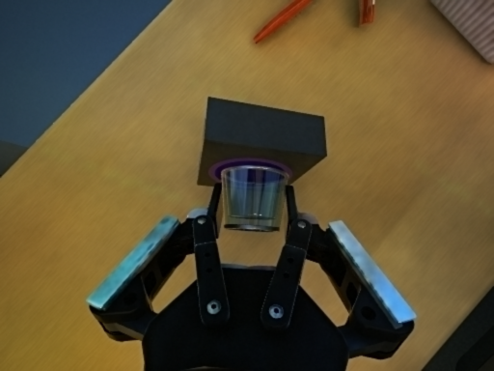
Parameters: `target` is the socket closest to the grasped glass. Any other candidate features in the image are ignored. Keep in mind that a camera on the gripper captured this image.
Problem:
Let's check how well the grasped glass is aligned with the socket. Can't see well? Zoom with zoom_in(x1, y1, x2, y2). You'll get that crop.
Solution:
zoom_in(180, 120, 320, 260)
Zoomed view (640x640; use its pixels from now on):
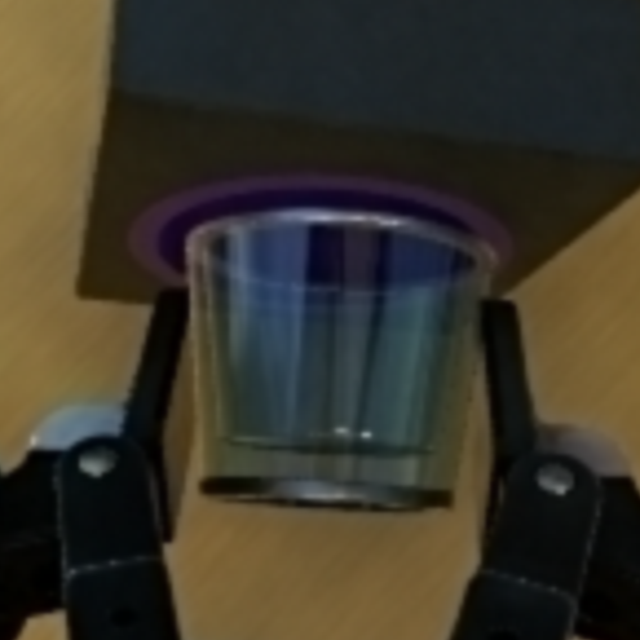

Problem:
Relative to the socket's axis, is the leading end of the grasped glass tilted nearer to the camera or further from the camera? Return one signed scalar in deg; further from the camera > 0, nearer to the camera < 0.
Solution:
-7

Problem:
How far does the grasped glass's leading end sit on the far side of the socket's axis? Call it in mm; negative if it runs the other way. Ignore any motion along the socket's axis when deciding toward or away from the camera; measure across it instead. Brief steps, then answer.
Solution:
Leading end at (340, 251), socket at (319, 254)
Gap along the axis ≈ 3.0 mm
Pushed straight in, it lands at (340, 233)
Its miss has a component of 21.2 px nearer to the camera
Scale that way ≈ 2.19 px/mm
Offset = 21.2 / 2.19 = 9.7 mm
Final answer: -9.7

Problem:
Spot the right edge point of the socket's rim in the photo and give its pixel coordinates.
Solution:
(482, 258)

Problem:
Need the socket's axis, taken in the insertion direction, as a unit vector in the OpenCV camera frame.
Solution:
[0.03, -0.95, 0.32]

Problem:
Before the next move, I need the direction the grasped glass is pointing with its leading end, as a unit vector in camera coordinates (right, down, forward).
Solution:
[0.06, -0.98, 0.20]
